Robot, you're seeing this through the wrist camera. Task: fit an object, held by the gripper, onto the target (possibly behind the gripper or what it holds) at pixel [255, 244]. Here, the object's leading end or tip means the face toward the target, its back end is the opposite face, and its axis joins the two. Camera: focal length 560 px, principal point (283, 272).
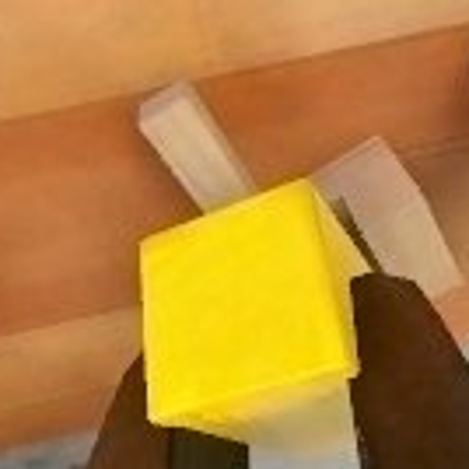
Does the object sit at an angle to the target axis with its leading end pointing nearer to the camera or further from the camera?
Nearer
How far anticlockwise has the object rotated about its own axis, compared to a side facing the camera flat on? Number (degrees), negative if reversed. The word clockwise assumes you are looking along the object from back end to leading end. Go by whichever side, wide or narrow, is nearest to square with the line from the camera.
+18
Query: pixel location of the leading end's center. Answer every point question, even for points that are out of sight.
(291, 277)
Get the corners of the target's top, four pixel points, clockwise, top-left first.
(136, 128), (188, 96), (341, 326), (302, 345)
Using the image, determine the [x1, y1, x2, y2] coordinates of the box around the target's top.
[136, 96, 341, 345]
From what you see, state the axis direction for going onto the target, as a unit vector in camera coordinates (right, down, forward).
[-0.17, -0.62, 0.77]
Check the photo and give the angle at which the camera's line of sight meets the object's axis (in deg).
64
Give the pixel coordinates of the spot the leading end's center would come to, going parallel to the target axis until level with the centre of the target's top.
(280, 238)
